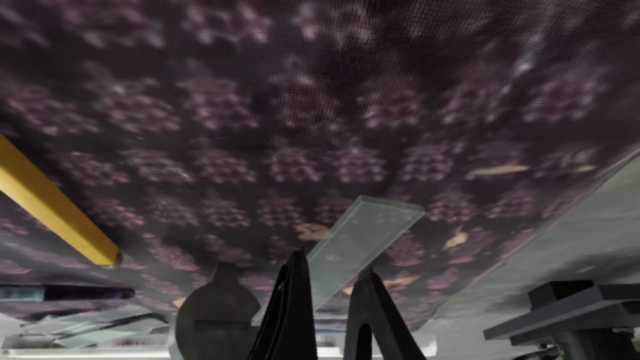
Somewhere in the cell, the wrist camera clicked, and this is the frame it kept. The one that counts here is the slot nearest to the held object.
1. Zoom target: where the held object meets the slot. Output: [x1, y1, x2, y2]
[160, 100, 420, 360]
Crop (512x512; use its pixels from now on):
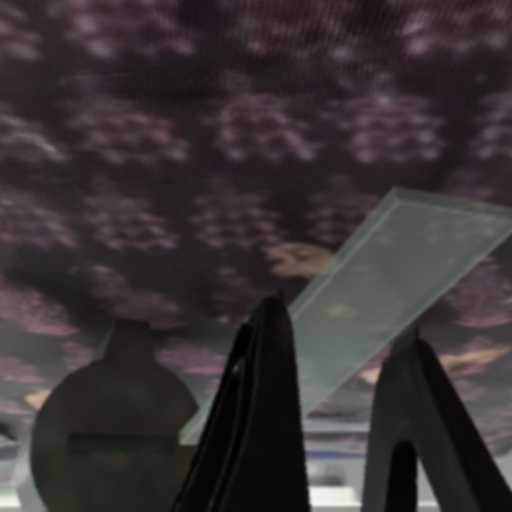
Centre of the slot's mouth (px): (122, 443)
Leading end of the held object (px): (228, 437)
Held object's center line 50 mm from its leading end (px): (315, 351)
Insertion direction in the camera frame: [-0.43, 0.49, 0.76]

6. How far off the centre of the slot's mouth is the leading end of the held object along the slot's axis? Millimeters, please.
Can't tell exactly when looking along the axis: roughly 9 to 30 mm. A look from the side would help.
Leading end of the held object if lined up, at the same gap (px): (138, 430)
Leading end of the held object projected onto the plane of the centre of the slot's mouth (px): (206, 449)

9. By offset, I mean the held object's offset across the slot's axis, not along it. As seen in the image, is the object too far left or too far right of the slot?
Too far right

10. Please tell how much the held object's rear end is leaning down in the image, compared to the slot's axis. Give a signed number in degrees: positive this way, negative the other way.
-10.6

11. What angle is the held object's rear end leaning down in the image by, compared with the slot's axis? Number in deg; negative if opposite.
-10.6

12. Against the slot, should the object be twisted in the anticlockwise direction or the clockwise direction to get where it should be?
clockwise

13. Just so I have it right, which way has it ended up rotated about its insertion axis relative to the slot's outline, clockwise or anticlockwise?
Anticlockwise

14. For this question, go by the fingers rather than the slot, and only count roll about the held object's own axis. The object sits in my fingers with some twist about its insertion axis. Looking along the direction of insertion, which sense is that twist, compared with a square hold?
Counterclockwise

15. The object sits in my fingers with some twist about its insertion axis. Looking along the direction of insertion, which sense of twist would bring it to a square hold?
Clockwise
